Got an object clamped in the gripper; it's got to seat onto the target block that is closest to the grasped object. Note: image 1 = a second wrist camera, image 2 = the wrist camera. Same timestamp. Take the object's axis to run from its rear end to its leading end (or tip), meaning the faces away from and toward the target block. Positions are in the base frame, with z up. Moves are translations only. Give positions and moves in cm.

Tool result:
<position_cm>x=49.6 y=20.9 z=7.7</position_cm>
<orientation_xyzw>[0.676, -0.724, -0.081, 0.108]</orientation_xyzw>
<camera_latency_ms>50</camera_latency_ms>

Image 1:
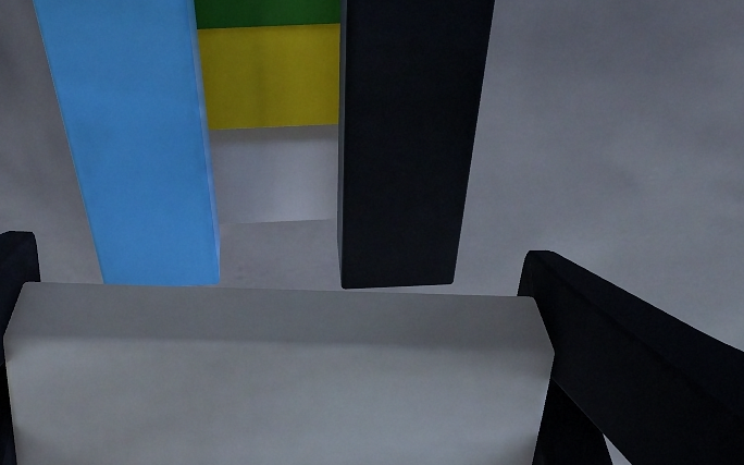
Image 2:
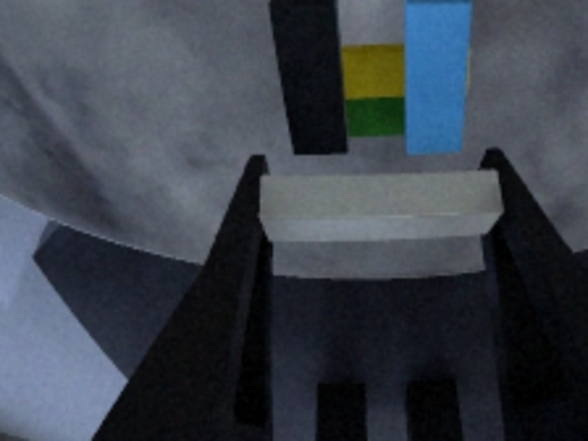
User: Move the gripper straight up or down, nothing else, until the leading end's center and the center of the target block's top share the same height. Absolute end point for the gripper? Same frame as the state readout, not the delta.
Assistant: x=49.6 y=20.9 z=3.5

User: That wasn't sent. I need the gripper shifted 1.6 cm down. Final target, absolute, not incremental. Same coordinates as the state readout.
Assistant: x=49.6 y=20.9 z=6.1
